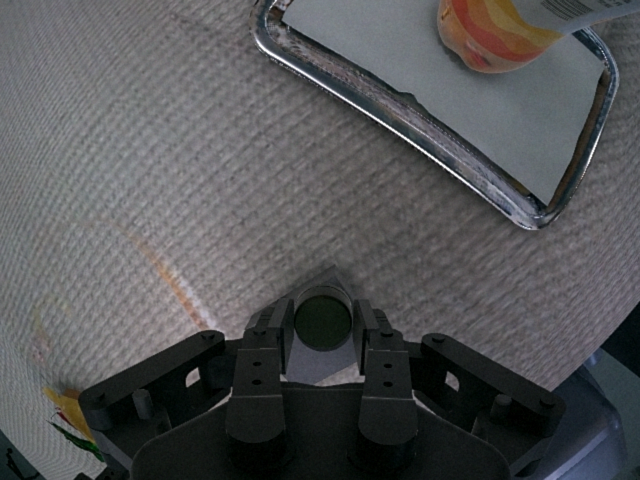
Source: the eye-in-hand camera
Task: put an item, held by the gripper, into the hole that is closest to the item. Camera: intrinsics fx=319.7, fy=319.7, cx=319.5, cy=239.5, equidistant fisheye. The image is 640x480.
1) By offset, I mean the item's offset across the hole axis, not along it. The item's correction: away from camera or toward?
Away from the camera.
